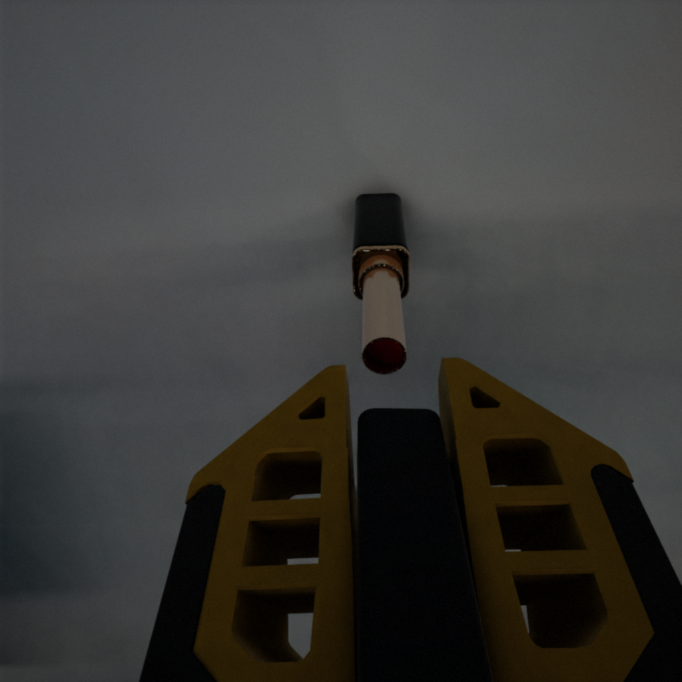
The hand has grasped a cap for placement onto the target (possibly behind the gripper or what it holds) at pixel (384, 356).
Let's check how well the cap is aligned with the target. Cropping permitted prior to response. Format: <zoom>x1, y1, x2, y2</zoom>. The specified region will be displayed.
<zoom>200, 230, 590, 620</zoom>
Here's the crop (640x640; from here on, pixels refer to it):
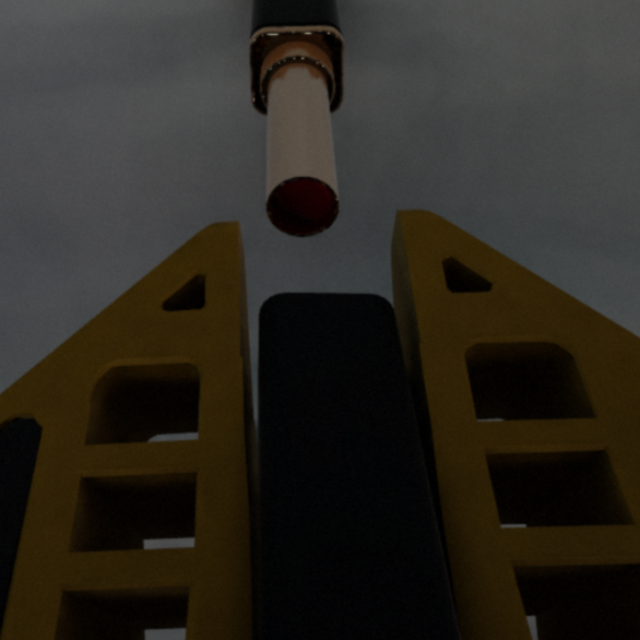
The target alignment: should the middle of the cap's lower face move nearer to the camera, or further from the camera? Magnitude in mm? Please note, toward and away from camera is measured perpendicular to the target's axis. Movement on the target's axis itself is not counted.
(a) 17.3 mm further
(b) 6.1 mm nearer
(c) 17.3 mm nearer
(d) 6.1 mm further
b
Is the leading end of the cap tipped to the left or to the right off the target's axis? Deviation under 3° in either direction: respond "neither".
neither
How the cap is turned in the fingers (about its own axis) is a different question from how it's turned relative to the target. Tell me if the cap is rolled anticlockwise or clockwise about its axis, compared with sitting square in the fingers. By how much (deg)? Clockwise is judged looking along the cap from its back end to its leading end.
clockwise, 4°
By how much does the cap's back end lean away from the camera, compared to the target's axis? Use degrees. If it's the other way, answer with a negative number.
-2
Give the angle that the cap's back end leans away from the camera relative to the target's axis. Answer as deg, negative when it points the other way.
-2
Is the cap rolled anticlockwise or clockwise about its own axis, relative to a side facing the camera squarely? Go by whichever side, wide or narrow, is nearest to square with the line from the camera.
clockwise
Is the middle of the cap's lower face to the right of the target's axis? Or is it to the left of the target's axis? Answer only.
right
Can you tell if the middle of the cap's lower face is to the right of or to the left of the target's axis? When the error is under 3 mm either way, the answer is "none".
none
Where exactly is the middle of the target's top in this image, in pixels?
(302, 207)
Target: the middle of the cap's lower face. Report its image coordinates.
(324, 347)
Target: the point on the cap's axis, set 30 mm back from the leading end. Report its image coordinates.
(346, 570)
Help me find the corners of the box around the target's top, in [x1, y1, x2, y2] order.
[265, 175, 340, 238]
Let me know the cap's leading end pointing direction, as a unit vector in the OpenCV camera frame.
[0.02, -0.49, 0.87]
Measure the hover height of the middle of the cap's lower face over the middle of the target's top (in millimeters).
19.4 mm
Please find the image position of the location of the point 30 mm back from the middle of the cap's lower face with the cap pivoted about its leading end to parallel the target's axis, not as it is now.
(339, 580)
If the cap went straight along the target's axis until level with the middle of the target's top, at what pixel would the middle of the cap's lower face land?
(318, 246)
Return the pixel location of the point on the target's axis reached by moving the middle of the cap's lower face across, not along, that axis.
(306, 305)
